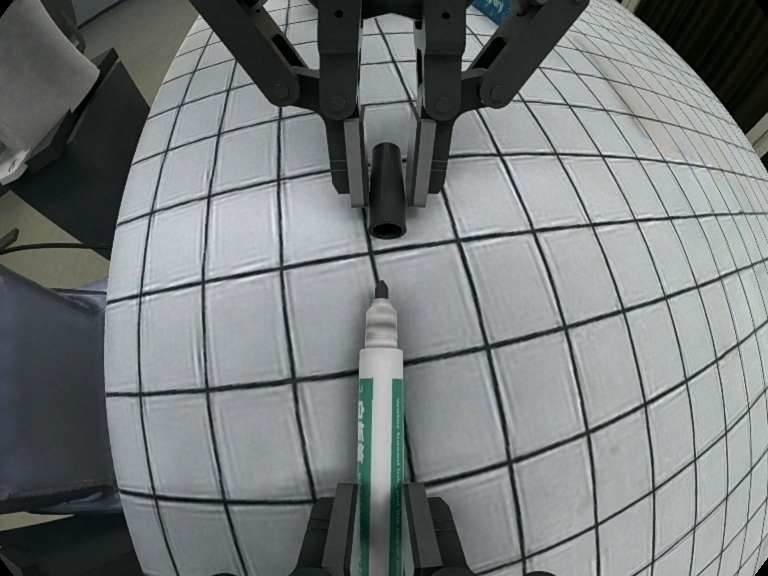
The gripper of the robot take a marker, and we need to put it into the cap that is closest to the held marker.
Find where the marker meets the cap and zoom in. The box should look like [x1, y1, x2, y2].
[300, 160, 480, 340]
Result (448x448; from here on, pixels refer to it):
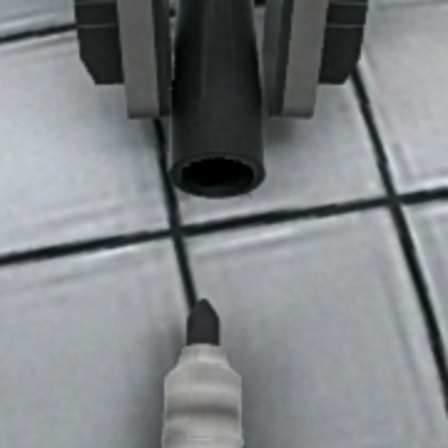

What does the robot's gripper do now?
Shift the marker 2.3 mm right and 2.3 mm away from the camera. Then push it straight in.
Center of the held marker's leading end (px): (203, 299)
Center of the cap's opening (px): (217, 176)
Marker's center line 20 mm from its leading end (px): (202, 432)
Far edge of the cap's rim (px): (217, 194)
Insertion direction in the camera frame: [-0.01, -0.95, 0.33]
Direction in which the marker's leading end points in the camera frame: [0.00, -0.94, 0.33]
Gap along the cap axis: 21.9 mm
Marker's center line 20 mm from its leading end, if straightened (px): (204, 433)
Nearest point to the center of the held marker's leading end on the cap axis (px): (218, 304)
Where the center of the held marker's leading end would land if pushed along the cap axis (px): (202, 170)
